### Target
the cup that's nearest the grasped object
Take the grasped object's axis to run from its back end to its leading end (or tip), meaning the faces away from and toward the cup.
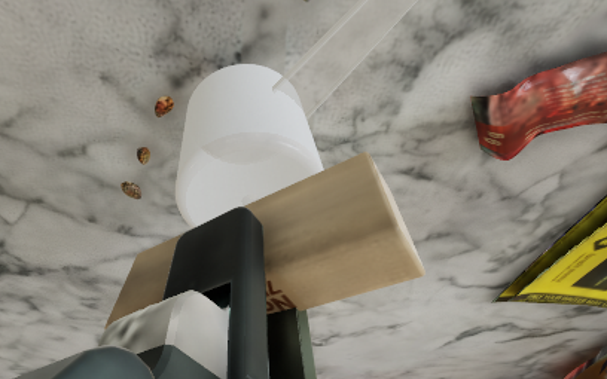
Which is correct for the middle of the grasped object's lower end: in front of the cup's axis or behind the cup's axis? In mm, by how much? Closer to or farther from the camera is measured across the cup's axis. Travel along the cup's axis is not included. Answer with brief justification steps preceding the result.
Leading end at x=248, y=226, cup at x=251, y=202
Gap along the axis ≈ 6.1 mm
Pushed straight on, it lands at x=247, y=210
Its miss has a component of 6.9 px away from the viewer
Scale that way ≈ 2.43 px/mm
Offset = 6.9 / 2.43 = 2.8 mm
Answer: behind, 2.8 mm

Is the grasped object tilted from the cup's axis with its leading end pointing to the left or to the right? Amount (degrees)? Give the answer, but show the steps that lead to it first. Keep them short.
Leading end at x=248, y=226
10 mm back along its center line: x=245, y=254
If it were straight, that would be at x=250, y=256
The difference has a component of 4.9 px to the left
At about 3.92 px/mm, that's 4.9 / 3.92 = 1.3 mm
Its back end leans asin(1.3 / 10) = 7° that way, so its leading end points to the right
Answer: right, 7°

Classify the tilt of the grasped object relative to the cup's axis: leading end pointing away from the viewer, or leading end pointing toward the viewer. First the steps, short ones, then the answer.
If it were straight, the grasped object would be seen about 49° from end-on
It's seen about 45° from end-on
Its back end leans 49 - 45 = 4° toward the viewer, so its leading end points away from the viewer
Answer: away
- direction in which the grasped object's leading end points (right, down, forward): [0.10, -0.55, 0.83]
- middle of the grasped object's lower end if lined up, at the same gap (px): x=252, y=218
